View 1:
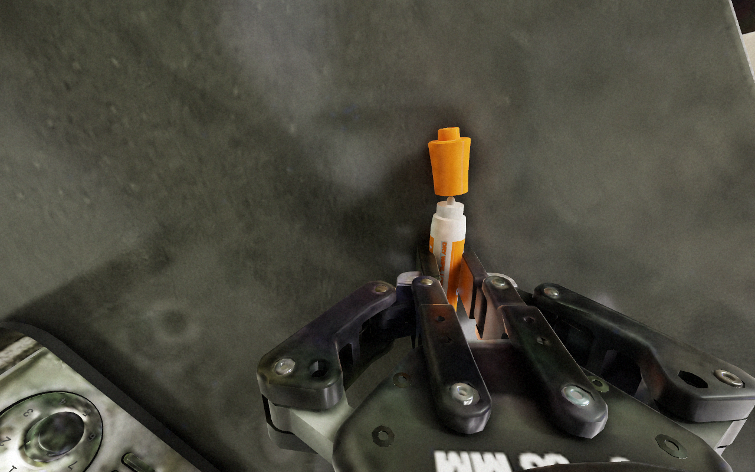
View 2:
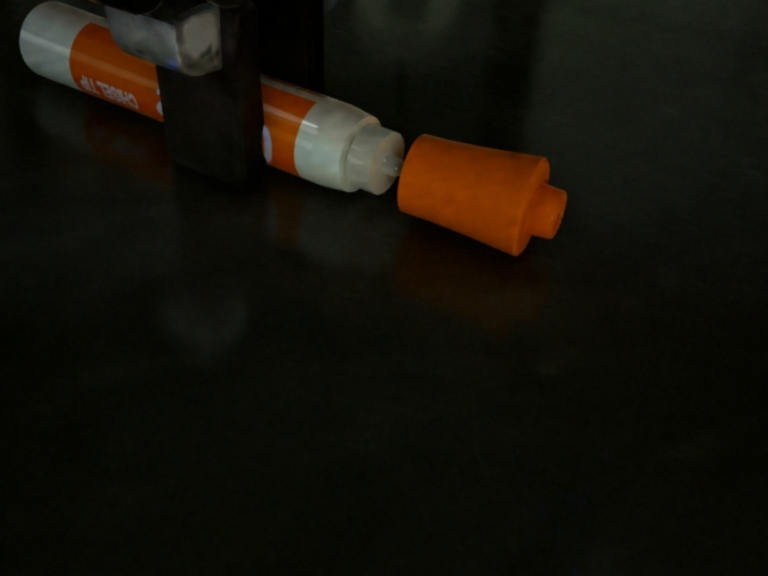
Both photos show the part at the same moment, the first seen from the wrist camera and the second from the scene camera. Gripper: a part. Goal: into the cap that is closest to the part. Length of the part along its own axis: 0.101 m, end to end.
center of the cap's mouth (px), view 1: [451, 191]
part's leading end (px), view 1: [451, 196]
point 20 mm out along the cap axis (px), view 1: [452, 231]
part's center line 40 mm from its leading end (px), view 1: [443, 270]
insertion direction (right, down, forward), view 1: [-0.12, -0.93, -0.35]
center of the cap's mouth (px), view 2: [414, 173]
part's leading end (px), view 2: [403, 170]
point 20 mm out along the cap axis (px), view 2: [322, 146]
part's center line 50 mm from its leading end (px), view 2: [209, 97]
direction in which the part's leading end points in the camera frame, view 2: [0.83, 0.37, -0.41]
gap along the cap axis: 2 mm
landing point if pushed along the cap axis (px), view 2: [414, 173]
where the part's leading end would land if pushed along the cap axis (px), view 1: [451, 191]

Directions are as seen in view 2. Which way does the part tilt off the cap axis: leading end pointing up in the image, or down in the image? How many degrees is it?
down, 4°

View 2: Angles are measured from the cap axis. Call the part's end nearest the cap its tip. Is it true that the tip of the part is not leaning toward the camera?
No

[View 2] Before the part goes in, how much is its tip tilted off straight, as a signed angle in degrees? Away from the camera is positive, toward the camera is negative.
-7°
